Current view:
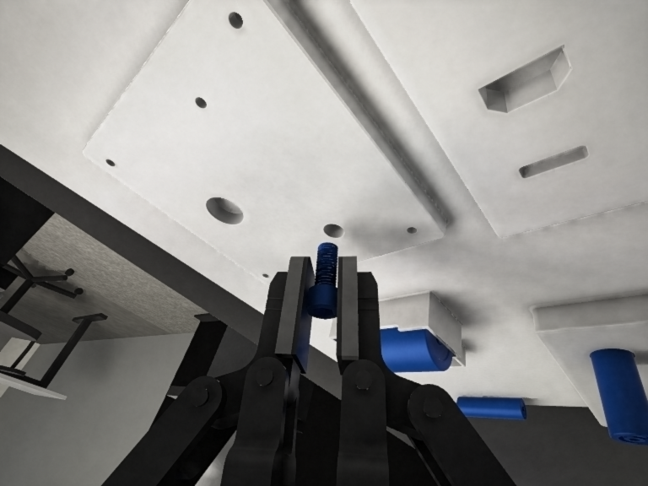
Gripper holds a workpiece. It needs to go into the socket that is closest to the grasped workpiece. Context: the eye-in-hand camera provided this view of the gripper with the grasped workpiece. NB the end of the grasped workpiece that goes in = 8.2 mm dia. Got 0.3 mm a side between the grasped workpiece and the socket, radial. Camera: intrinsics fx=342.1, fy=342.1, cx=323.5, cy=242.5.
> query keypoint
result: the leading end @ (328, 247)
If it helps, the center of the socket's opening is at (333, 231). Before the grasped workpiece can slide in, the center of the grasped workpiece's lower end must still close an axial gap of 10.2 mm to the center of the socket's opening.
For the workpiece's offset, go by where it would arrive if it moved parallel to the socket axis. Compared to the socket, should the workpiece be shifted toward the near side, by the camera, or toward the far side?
Toward the far side, 1.7 mm.

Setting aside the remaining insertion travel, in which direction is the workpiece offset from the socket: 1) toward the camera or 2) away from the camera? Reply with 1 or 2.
1

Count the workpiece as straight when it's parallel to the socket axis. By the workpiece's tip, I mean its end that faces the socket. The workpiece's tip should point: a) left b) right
b

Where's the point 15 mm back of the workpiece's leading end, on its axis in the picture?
(325, 279)

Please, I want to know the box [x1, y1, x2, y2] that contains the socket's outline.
[323, 224, 344, 237]

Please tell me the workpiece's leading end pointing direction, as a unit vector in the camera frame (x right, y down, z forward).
[0.07, -0.81, 0.59]

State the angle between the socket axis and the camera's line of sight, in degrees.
51

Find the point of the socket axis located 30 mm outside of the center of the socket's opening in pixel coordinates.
(317, 291)

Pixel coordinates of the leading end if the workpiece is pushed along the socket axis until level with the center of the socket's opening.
(333, 228)

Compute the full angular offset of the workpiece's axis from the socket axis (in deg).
9
